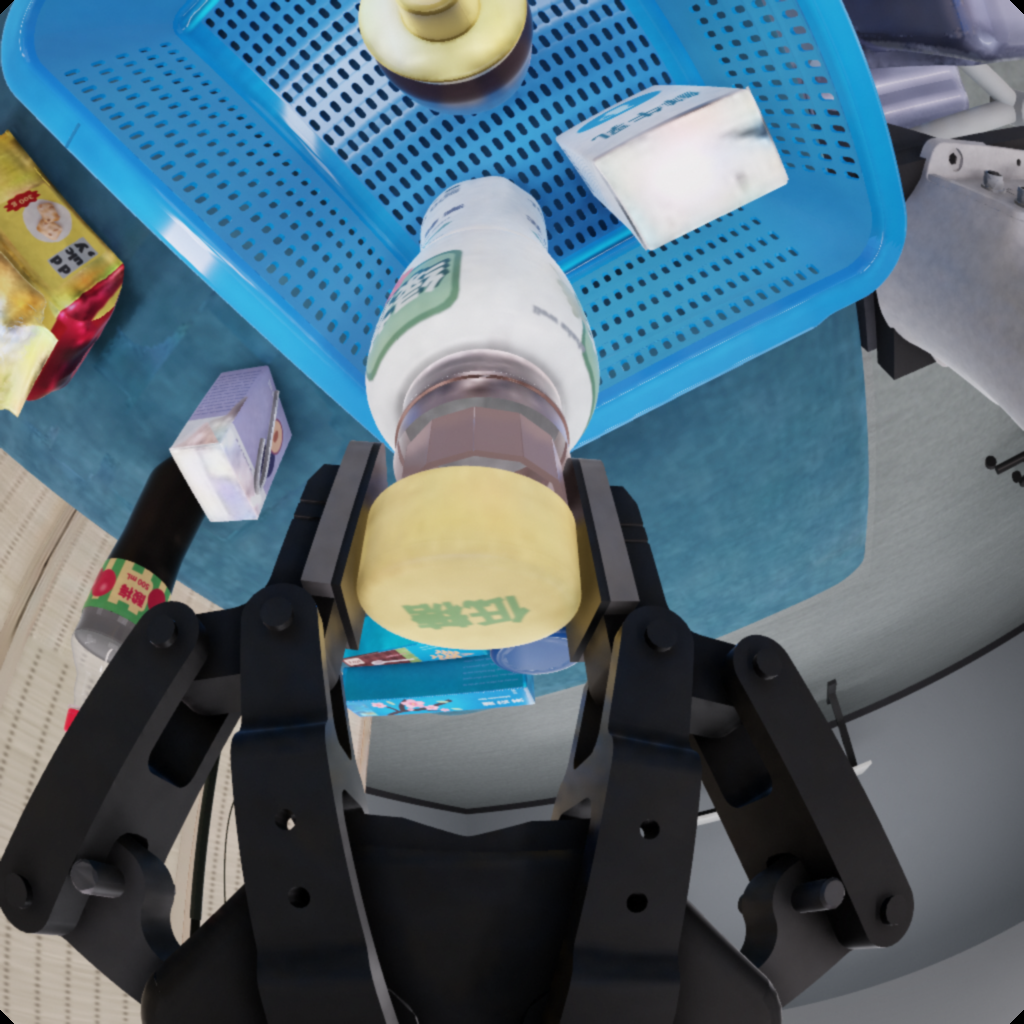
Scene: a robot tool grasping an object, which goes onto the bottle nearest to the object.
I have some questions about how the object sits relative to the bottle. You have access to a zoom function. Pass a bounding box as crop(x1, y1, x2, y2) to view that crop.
crop(270, 350, 630, 710)
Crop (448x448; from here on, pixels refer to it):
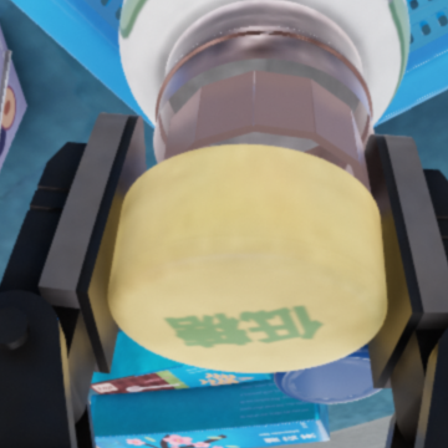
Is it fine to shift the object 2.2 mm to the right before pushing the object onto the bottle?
No. Tilt the object's back end 6 deg nearer to the camera, pivoting on its leading end. Then make that move, and guide it straight on.
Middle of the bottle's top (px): (264, 206)
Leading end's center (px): (250, 229)
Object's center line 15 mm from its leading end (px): (246, 316)
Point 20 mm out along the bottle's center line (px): (265, 312)
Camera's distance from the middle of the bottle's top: 9.9 cm
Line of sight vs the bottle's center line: 48 deg
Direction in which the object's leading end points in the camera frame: [-0.01, -0.80, 0.59]
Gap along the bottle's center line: 4.6 mm
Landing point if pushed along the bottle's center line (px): (250, 207)
